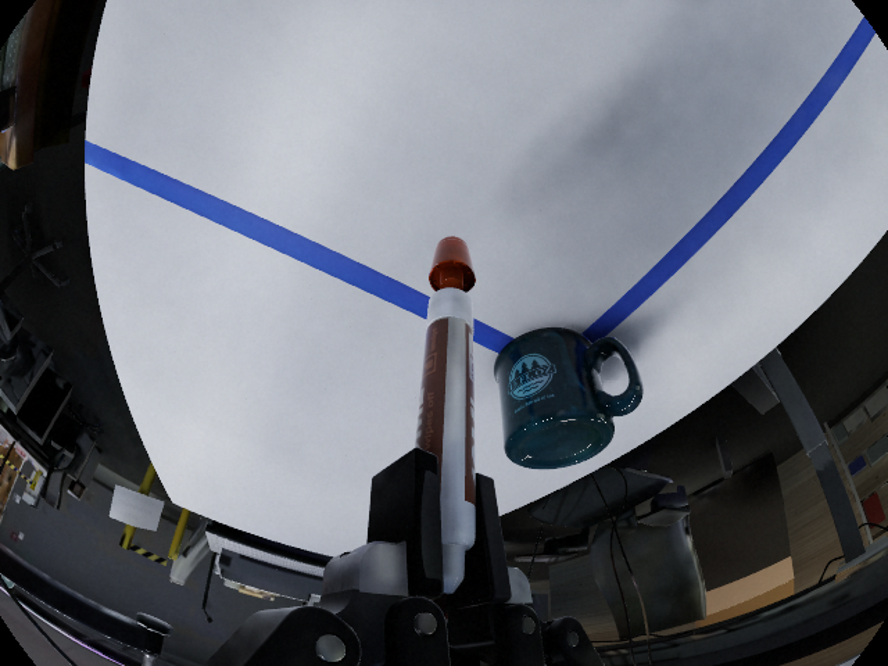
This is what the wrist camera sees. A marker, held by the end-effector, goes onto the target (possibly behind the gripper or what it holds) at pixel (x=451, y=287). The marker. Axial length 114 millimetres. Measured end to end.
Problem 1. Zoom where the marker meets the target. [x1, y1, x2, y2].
[370, 260, 510, 400]
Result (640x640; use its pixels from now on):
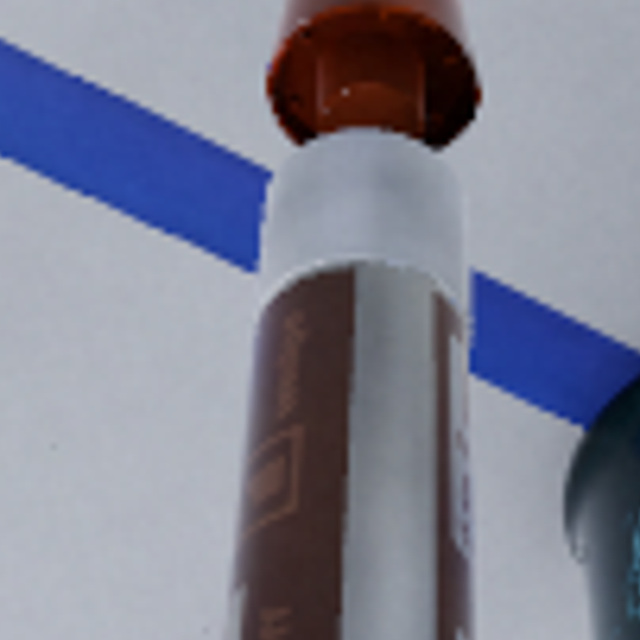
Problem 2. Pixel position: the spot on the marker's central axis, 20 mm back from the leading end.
[360, 370]
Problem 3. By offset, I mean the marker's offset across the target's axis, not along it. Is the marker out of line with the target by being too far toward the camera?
No
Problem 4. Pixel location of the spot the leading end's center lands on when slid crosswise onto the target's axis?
[369, 132]
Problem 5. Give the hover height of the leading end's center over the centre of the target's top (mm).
0.7
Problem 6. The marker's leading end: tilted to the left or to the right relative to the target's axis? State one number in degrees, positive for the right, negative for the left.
1
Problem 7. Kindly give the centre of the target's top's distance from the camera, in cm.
14.1 cm
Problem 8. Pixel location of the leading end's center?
[366, 207]
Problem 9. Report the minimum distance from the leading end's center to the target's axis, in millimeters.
8.2
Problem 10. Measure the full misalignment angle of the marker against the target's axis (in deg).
1
